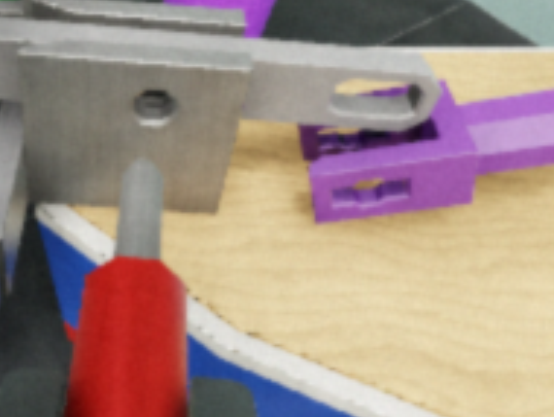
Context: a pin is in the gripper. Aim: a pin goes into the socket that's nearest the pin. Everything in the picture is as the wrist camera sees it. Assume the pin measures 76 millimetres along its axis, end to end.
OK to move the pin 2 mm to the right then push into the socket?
Not yet. Swing the pin's rear end 12° away from the viewer, pivoting on its leading end. Then make that move, and guide it straight in.
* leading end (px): [143, 166]
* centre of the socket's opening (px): [154, 108]
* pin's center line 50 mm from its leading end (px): [127, 385]
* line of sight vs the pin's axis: 37°
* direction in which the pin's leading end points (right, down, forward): [0.03, -0.51, 0.86]
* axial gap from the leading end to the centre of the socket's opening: 17 mm
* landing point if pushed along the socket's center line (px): [145, 107]
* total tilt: 12°
